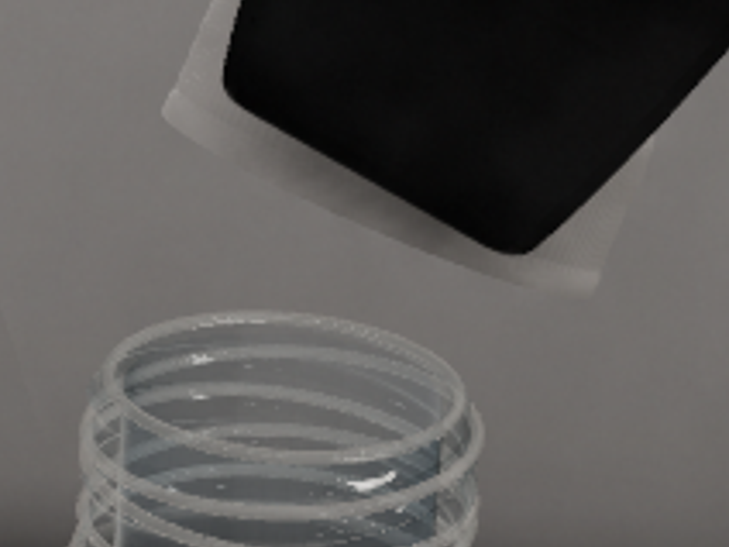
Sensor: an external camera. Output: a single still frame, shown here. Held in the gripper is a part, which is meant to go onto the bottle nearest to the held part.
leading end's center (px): [373, 201]
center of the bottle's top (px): [282, 377]
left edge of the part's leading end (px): [161, 111]
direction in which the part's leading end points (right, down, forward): [-0.38, 0.92, 0.12]
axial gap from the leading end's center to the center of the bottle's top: 11 mm
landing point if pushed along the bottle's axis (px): [363, 351]
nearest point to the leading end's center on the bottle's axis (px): [291, 223]
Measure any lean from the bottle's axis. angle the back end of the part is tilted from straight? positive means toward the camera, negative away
-12°
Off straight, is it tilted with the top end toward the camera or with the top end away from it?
Top away
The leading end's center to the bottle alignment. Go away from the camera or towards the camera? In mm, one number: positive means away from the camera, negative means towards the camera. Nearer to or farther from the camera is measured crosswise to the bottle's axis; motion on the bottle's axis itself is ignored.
-6
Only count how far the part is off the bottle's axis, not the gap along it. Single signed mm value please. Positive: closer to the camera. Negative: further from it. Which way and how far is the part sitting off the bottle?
-6
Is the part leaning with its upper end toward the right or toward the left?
Its upper end is leaning toward the right.
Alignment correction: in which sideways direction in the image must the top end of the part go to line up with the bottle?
Left
